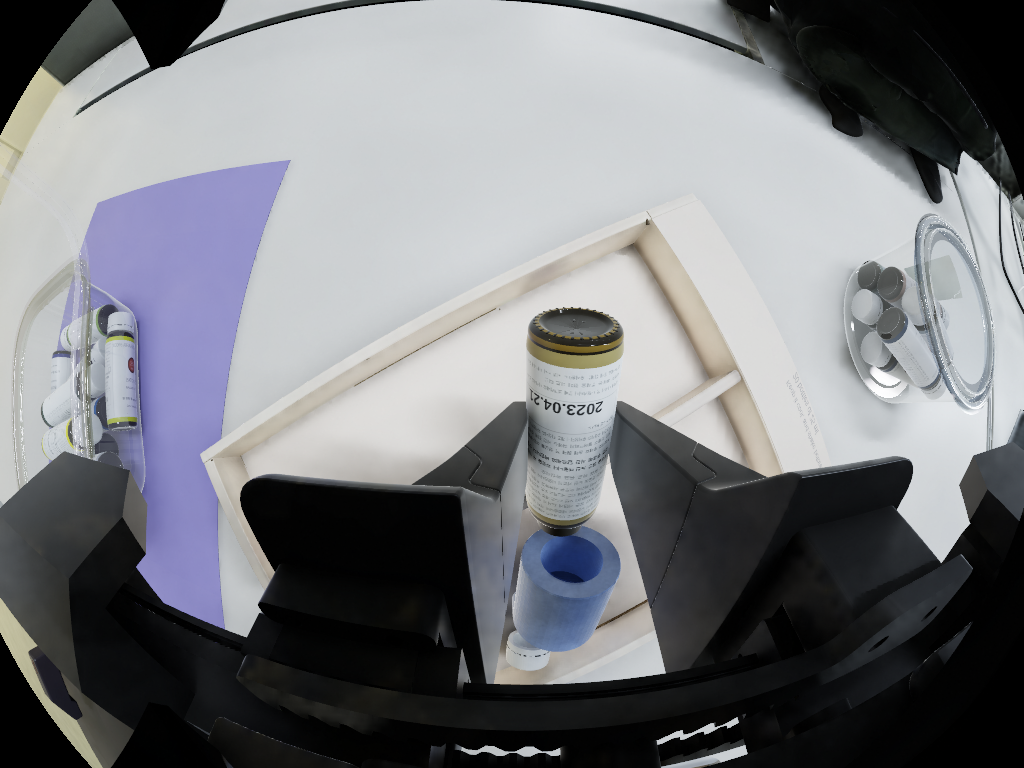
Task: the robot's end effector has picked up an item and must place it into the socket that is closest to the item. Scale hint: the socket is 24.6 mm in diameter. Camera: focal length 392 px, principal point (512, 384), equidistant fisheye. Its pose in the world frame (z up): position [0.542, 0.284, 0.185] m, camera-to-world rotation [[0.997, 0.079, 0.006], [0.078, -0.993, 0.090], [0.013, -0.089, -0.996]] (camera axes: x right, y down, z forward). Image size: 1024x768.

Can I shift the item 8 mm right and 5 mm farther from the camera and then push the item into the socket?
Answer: No. Swing the item's back end 3° right and 8° farther from the camera, pivoting on its leading end. Then make that move, and slide it straight in.
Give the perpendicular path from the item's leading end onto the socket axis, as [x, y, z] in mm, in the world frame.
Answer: [8.5, 1.4, -2.5]
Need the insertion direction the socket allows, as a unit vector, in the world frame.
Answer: [0.00, -0.87, -0.50]
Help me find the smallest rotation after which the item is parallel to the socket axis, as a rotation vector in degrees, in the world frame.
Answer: [-6, 3, -4]
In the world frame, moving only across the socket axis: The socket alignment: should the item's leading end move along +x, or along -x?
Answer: +x
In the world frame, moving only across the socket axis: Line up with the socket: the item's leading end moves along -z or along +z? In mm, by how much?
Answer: -z, 3 mm
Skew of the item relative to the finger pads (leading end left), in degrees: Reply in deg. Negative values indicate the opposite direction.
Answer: 0
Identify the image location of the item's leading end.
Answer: (560, 518)
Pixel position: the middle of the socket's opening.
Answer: (572, 557)
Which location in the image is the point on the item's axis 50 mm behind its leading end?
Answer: (571, 393)
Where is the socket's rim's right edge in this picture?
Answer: (603, 564)
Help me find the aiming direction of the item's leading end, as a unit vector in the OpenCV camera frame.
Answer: [0.02, 0.86, 0.52]
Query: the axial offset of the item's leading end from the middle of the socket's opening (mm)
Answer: 24 mm
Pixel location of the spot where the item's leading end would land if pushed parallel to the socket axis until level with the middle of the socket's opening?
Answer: (550, 562)
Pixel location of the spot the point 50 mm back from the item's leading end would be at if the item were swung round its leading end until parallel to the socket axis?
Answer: (585, 383)
